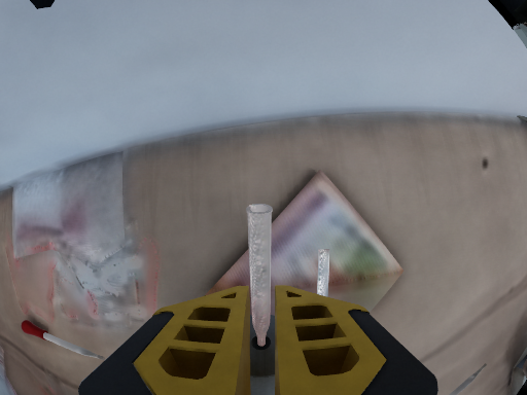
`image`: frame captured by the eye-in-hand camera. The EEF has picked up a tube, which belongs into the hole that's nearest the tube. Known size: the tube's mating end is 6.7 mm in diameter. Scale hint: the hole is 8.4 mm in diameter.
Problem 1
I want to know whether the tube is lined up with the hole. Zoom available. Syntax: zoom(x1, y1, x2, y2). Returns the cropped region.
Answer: zoom(200, 285, 310, 395)
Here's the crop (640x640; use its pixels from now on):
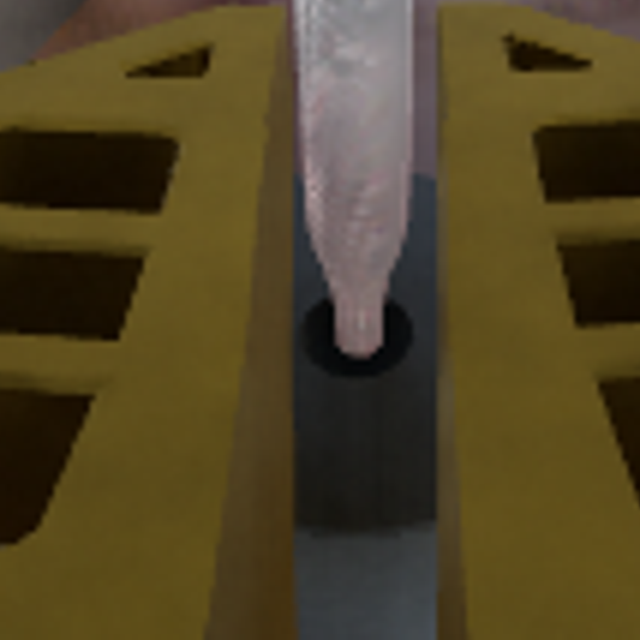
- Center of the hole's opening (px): (356, 333)
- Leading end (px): (359, 337)
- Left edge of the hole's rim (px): (299, 333)
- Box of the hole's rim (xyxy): [299, 290, 413, 378]
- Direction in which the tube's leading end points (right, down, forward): [0.00, 0.94, 0.35]
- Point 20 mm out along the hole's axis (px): (353, 164)
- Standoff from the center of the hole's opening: 2.5 mm
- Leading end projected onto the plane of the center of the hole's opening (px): (359, 356)
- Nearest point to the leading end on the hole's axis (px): (356, 314)
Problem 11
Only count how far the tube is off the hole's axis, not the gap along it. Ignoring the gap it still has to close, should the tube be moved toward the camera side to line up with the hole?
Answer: No
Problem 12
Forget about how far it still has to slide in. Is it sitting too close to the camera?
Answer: Yes
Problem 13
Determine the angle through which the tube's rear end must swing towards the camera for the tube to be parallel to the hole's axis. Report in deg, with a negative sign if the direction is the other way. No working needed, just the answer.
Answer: 0
